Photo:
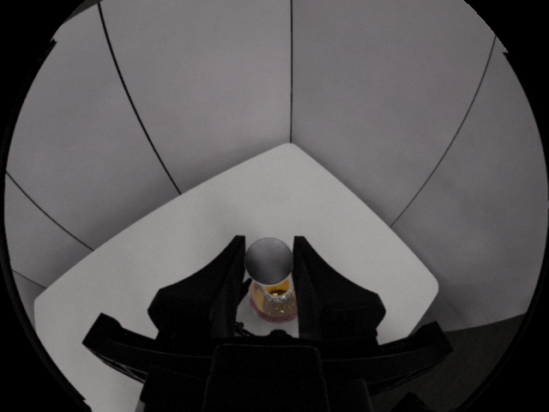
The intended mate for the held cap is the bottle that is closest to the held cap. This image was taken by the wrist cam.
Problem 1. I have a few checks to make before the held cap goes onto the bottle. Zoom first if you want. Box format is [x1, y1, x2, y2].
[210, 220, 310, 320]
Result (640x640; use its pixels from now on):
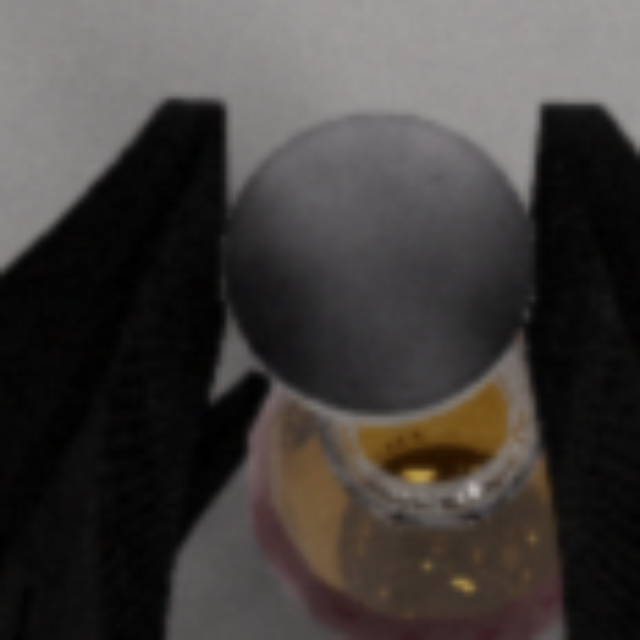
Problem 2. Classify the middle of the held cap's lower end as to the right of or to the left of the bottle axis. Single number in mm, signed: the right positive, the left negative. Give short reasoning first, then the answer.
Leading end at (381, 282), bottle at (430, 392)
Gap along the axis ≈ 26.2 mm
Pushed straight on, it lands at (394, 346)
Its miss has a component of 36.2 px to the left
Scale that way ≈ 8.22 px/mm
Offset = 36.2 / 8.22 = 4.4 mm
Answer: -4.4
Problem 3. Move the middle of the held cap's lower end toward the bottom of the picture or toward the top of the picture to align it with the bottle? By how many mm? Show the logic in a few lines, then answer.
Leading end at (381, 282), bottle at (430, 392)
Gap along the axis ≈ 26.2 mm
Pushed straight on, it lands at (394, 346)
Its miss has a component of 46.1 px toward the top of the picture
Scale that way ≈ 7.74 px/mm
Offset = 46.1 / 7.74 = 6.0 mm
Answer: down, 6.0 mm
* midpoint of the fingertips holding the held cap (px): (382, 179)
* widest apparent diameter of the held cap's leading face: 291 px
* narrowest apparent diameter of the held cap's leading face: 277 px
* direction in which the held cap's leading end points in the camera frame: [0.00, 0.48, 0.88]
